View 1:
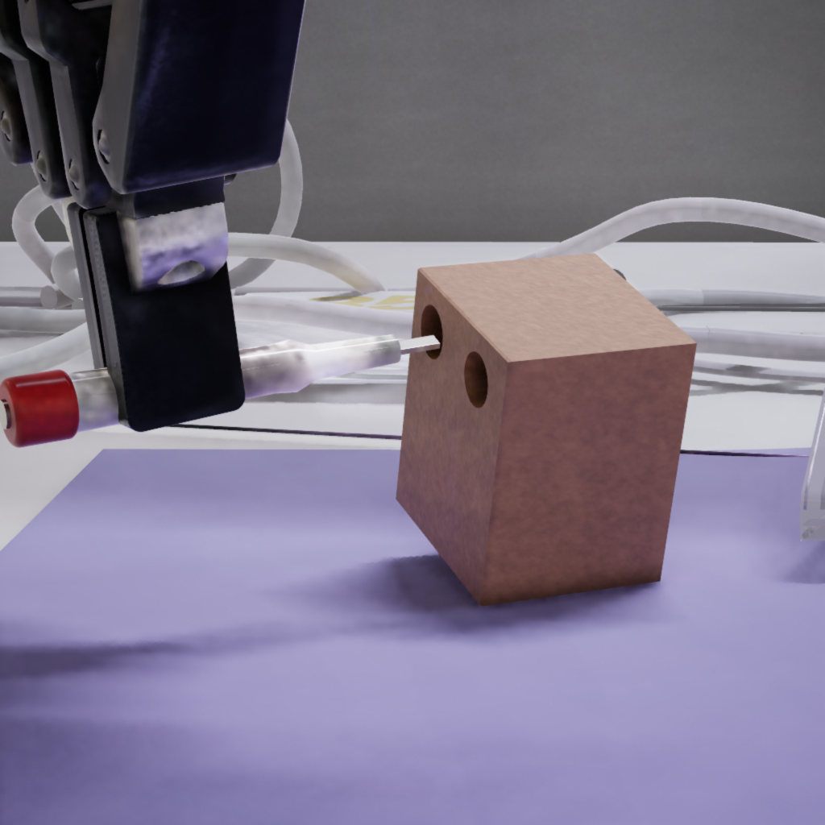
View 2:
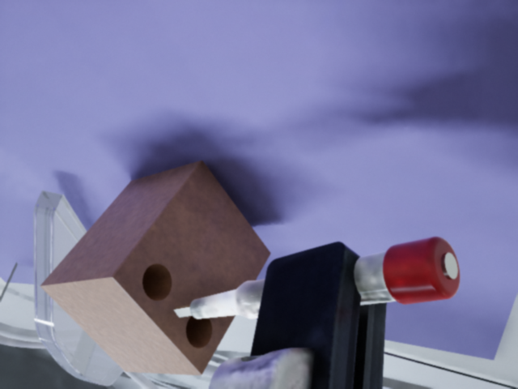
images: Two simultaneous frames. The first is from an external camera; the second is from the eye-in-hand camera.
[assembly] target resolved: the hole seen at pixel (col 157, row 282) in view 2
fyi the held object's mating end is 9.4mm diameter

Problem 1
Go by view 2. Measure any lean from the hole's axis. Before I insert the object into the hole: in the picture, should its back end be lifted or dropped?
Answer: Dropped
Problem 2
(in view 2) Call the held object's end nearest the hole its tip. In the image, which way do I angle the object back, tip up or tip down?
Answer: Tip up
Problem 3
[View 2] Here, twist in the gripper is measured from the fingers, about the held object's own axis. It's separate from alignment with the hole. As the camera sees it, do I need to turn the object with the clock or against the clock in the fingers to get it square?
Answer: against
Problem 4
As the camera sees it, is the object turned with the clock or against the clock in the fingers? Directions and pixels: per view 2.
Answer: with
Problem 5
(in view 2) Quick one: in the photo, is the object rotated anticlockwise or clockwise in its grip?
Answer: It's rotated clockwise in its grip.
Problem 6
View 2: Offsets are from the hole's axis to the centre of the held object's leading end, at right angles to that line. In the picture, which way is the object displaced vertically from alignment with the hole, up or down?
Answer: Down
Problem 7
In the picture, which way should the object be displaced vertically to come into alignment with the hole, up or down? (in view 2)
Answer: Up
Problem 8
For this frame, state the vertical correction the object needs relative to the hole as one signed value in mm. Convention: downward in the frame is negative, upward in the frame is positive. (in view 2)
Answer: +8.7 mm
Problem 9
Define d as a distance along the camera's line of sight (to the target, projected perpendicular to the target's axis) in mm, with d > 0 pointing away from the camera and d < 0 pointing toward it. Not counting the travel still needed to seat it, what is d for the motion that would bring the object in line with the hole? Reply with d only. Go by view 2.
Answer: -2.5
